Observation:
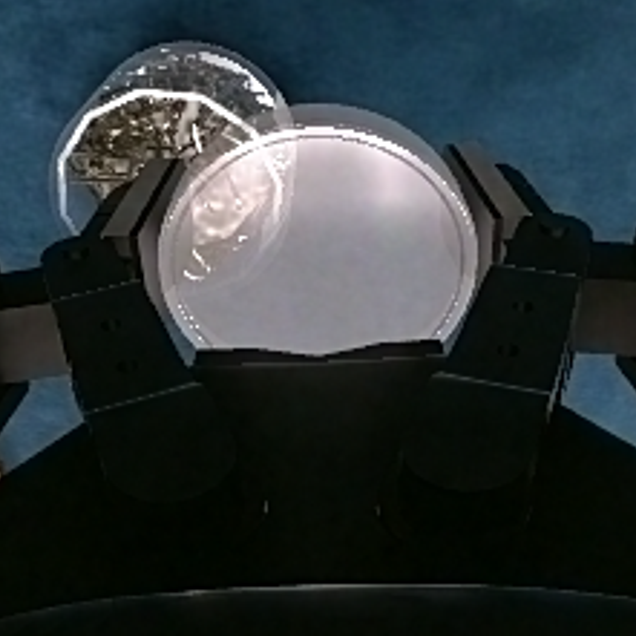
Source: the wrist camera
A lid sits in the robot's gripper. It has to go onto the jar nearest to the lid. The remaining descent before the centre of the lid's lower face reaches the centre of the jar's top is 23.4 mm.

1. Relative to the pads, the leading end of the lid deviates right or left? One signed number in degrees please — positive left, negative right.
0
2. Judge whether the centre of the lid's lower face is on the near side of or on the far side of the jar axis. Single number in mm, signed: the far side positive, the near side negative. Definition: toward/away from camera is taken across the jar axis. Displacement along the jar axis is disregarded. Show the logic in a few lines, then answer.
Leading end at [317, 249], jar at [167, 199]
Gap along the axis ≈ 23.4 mm
Pushed straight on, it lands at [317, 195]
Its miss has a component of 35.2 px to the near side
Scale that way ≈ 4.16 px/mm
Offset = 35.2 / 4.16 = 8.5 mm
Answer: -8.5
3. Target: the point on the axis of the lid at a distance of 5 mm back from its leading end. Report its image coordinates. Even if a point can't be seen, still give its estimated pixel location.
[317, 262]
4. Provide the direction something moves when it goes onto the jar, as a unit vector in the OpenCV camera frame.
[0.04, -0.35, 0.94]
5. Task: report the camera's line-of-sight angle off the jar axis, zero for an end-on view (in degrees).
28°
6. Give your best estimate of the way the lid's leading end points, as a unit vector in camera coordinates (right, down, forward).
[0.03, -0.35, 0.94]
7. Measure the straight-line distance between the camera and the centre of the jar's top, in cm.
16.8 cm
